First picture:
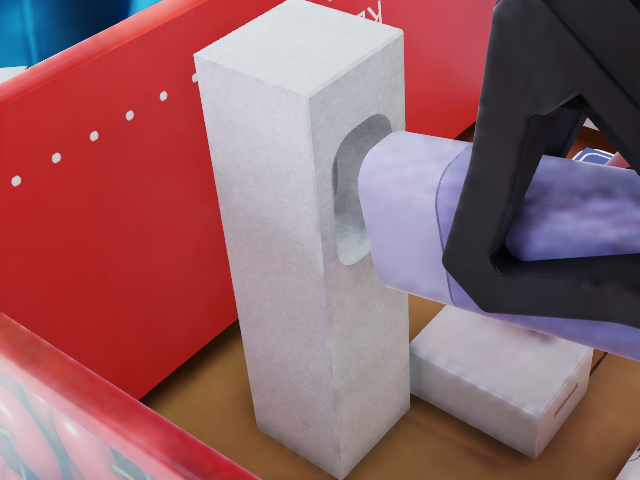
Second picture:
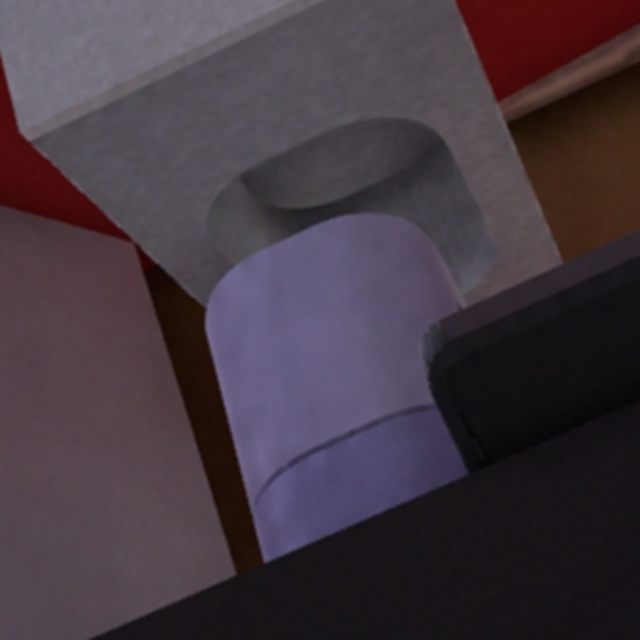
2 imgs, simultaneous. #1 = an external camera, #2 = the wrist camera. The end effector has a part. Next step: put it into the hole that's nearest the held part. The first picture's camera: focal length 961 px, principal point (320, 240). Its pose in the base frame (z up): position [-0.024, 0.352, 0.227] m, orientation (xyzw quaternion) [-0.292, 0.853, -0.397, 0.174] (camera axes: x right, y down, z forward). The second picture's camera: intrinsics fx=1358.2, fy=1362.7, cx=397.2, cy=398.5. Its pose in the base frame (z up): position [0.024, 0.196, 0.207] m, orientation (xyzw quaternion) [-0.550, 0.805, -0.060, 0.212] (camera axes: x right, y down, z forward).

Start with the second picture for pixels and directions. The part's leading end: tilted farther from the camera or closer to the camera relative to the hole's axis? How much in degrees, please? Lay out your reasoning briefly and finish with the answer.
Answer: If it were straight, the part would be seen about 63° from end-on
It's seen about 53° from end-on
Its rear end leans 63 - 53 = 10° closer to the camera, so its leading end points farther from the camera
Answer: 10° farther

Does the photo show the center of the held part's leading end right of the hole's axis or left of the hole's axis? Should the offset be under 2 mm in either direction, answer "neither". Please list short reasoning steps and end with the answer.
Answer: Leading end at (362, 346), hole at (363, 243)
Gap along the axis ≈ 10.5 mm
Pushed straight in, it lands at (329, 252)
Its miss has a component of 35.5 px left
Scale that way ≈ 10.53 px/mm
Offset = 35.5 / 10.53 = 3.4 mm
Answer: left
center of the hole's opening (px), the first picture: (364, 191)
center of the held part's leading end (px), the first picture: (393, 210)
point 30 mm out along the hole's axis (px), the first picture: (474, 237)
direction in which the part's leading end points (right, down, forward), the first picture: [-0.76, -0.21, 0.62]
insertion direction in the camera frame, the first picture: [-0.77, -0.36, 0.53]
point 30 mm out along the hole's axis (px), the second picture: (466, 527)
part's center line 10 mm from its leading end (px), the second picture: (391, 433)
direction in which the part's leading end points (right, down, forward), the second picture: [-0.27, -0.78, 0.56]
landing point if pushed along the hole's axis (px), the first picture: (355, 194)

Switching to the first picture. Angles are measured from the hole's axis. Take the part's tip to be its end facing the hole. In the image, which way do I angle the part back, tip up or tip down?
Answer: Tip up
